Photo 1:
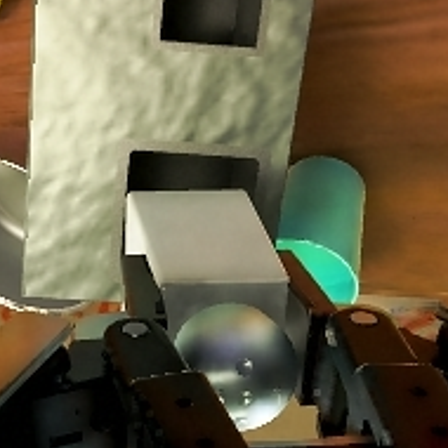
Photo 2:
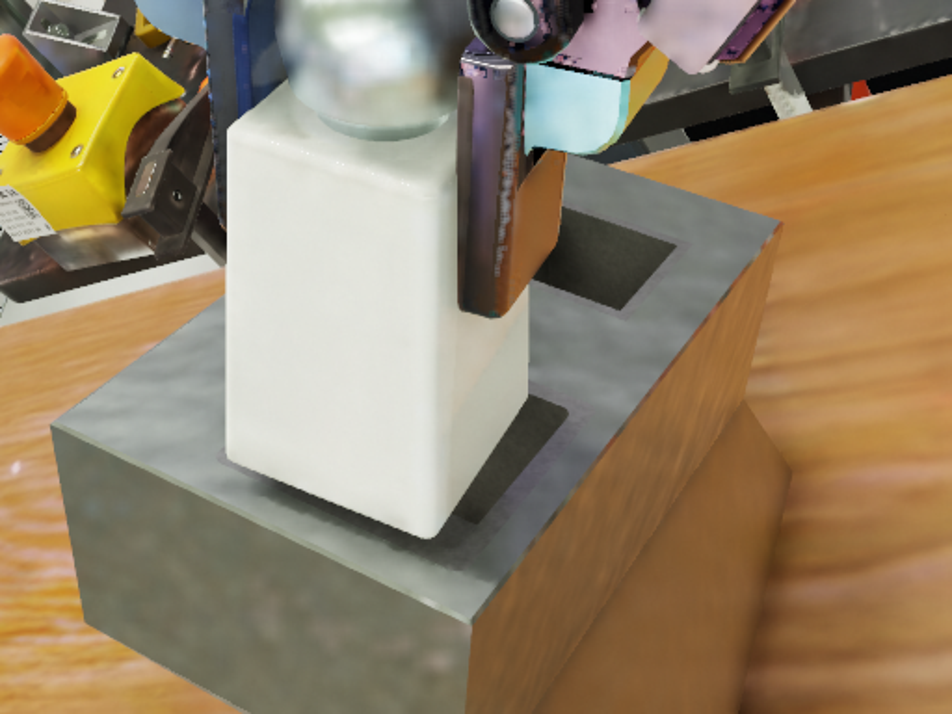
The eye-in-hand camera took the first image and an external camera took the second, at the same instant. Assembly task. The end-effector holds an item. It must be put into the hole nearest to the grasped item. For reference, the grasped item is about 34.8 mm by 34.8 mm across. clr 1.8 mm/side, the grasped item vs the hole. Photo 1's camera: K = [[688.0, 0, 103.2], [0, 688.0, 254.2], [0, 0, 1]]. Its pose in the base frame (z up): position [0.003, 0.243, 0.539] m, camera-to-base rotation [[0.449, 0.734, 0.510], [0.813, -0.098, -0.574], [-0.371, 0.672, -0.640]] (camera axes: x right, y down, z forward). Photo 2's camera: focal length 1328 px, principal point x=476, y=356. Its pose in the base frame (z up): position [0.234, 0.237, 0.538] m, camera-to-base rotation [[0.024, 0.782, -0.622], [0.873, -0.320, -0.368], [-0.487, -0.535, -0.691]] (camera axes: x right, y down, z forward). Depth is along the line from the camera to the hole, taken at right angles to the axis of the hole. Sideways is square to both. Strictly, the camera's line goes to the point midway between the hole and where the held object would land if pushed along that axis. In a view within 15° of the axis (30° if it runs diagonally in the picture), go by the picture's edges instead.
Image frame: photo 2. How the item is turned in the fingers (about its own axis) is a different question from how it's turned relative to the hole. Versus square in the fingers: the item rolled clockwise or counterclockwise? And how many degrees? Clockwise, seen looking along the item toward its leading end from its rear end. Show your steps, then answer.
Across its leading end, its midline runs from x=284, y=390 to x=484, y=466
Square in the fingers, that would run from x=283, y=391 to x=485, y=464
So it's rolled about 1° clockwise
So: clockwise, 1 degree
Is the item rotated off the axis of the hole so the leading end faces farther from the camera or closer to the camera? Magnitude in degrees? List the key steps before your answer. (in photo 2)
If it were straight, the item would be seen about 50° from end-on
It's seen about 45° from end-on
Its rear end leans 50 - 45 = 5° closer to the camera, so its leading end points farther from the camera
So: farther, 5 degrees
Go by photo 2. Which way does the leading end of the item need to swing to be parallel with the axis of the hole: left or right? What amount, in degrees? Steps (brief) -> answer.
Leading end at x=382, y=427
50 mm back along its center line: x=382, y=150
If it were straight, that would be at x=387, y=134
The difference has a component of 4.3 px left
At about 7.74 px/mm, that's 4.3 / 7.74 = 0.6 mm
Its rear end leans asin(0.6 / 50) = 1° that way, so its leading end points right
So: left, 1 degree
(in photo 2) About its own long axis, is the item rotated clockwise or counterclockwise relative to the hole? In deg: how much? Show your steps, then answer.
Across its leading end, its midline runs from x=284, y=390 to x=484, y=466
Matched to the hole, that would run from x=289, y=385 to x=480, y=472
So it's rolled about 5° counterclockwise
So: counterclockwise, 5 degrees
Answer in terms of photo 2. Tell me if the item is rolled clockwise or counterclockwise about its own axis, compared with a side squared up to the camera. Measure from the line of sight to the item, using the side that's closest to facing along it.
clockwise
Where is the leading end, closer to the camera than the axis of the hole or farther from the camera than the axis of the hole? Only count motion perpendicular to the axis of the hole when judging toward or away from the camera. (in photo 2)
closer
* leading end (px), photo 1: x=184, y=246
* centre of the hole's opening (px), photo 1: x=187, y=217
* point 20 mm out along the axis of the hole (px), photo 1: x=197, y=236
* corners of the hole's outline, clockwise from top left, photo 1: x=129, y=149, x=260, y=158, x=242, y=281, x=119, y=273
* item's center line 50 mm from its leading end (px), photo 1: x=216, y=327
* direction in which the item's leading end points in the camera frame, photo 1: [-0.04, -0.38, 0.92]
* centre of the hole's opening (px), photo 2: x=411, y=432
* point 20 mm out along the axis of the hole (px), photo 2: x=415, y=330
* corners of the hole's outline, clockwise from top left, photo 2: x=240, y=454, x=377, y=333, x=573, y=411, x=454, y=552
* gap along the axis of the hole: 5.7 mm
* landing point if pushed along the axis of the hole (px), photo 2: x=381, y=455
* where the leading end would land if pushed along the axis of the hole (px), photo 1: x=181, y=240
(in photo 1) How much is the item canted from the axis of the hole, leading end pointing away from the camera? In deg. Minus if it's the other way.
-4
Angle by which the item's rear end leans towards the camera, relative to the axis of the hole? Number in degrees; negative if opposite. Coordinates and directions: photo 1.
-4
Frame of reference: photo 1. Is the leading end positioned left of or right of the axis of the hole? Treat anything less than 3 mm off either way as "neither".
left
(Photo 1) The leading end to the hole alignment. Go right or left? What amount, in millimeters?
right, 4.5 mm
